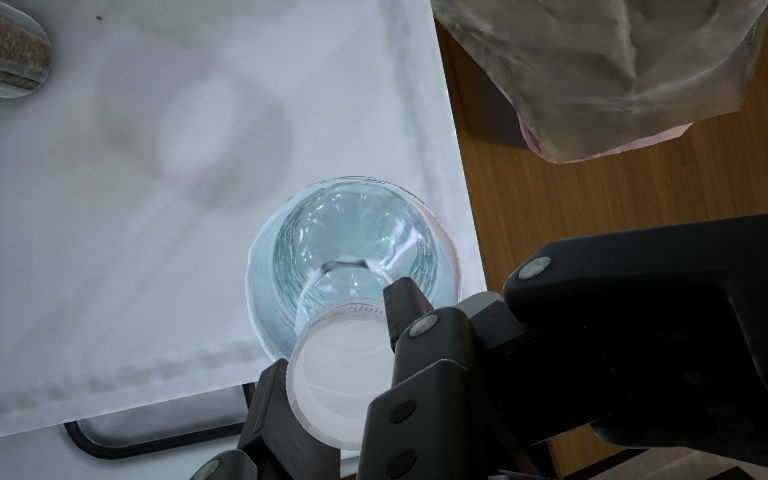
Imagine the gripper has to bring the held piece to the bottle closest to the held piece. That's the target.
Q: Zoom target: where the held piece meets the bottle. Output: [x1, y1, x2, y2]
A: [230, 150, 560, 480]
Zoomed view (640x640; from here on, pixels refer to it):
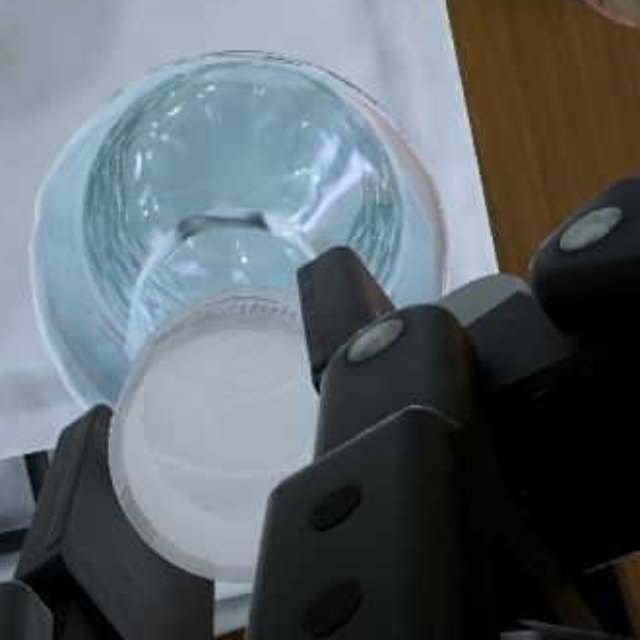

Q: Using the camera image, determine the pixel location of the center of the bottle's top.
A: (234, 332)

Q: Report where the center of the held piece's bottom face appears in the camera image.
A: (251, 415)

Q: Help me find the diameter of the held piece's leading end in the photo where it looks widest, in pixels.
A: 261 px

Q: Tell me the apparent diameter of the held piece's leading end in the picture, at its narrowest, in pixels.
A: 254 px

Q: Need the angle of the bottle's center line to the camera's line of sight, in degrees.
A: 12.5°

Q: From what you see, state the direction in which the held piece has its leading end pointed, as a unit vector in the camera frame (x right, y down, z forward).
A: [0.02, -0.08, 1.00]

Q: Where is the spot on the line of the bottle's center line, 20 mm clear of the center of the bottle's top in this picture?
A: (231, 376)

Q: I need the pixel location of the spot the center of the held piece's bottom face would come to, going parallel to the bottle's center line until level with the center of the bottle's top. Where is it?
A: (251, 400)

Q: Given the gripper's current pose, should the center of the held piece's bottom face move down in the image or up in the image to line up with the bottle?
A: Up

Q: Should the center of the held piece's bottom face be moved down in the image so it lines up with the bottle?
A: No

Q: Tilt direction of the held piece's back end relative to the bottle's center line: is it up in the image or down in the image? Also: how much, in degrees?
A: Up, 1.2°

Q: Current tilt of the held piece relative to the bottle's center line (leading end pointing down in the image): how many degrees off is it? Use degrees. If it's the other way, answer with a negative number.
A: 1.2

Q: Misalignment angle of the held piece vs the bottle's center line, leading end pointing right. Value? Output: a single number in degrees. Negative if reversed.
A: 3.5

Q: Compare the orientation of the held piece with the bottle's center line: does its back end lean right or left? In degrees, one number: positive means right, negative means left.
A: -3.5

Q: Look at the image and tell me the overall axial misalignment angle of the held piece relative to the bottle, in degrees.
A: 3.7°
